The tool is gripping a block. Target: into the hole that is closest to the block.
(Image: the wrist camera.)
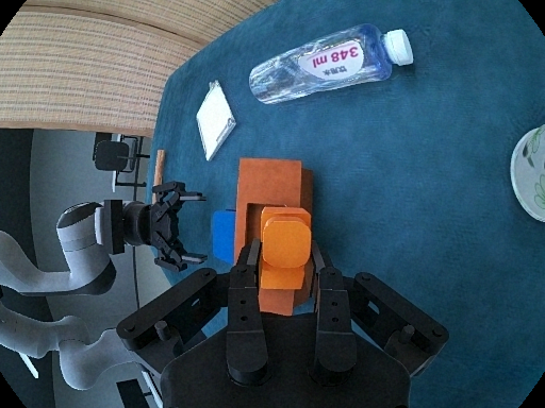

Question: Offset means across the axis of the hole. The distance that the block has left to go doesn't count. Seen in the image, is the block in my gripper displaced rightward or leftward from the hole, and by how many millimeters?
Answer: Rightward, 15.2 mm
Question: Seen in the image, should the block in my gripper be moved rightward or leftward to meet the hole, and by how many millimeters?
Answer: Leftward, 15.2 mm
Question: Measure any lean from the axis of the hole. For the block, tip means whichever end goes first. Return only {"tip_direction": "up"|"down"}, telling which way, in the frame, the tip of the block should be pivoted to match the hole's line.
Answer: {"tip_direction": "down"}
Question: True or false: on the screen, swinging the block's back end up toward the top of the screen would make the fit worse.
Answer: False
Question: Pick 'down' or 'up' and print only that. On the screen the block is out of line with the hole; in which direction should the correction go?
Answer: up
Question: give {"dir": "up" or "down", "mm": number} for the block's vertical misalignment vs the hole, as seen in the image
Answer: {"dir": "down", "mm": 2.0}
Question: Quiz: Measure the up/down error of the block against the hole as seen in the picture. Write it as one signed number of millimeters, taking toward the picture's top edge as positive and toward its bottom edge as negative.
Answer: -2.0 mm
